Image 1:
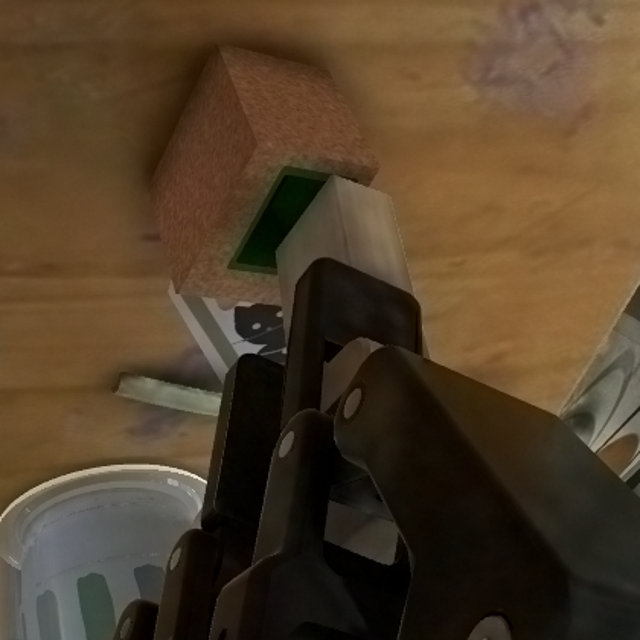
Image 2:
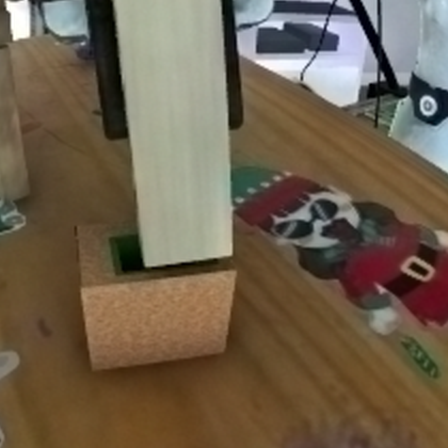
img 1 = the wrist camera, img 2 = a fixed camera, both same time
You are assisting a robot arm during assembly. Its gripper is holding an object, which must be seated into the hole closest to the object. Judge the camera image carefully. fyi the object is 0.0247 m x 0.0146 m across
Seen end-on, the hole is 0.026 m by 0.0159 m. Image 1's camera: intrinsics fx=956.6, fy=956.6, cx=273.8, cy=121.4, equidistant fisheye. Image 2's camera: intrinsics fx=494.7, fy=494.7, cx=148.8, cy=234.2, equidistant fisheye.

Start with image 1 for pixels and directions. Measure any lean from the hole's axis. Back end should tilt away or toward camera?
away
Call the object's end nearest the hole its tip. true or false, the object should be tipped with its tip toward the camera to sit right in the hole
true
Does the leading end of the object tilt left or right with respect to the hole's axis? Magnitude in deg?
right, 10 degrees
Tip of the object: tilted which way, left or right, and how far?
10° to the right
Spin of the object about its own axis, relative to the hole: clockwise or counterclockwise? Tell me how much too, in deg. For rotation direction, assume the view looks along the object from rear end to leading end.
clockwise, 3 degrees
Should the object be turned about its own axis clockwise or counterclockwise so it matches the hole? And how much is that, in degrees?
counterclockwise, 3 degrees
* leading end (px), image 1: [331, 223]
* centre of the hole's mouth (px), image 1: [291, 225]
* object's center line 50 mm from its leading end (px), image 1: [365, 415]
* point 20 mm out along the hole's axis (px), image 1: [319, 292]
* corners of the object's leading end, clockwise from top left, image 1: [331, 172], [391, 194], [331, 269], [274, 250]
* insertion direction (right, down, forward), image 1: [-0.27, -0.60, 0.75]
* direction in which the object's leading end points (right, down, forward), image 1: [-0.08, -0.60, 0.79]
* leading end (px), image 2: [184, 250]
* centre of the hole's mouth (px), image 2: [162, 250]
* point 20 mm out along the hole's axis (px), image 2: [162, 193]
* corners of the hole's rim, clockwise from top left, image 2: [115, 238], [198, 230], [211, 262], [122, 272]
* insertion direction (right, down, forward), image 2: [0.01, 0.80, 0.60]
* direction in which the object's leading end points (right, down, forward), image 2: [0.10, 0.89, 0.45]
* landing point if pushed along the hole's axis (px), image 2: [184, 260]
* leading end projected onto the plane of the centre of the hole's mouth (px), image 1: [325, 210]
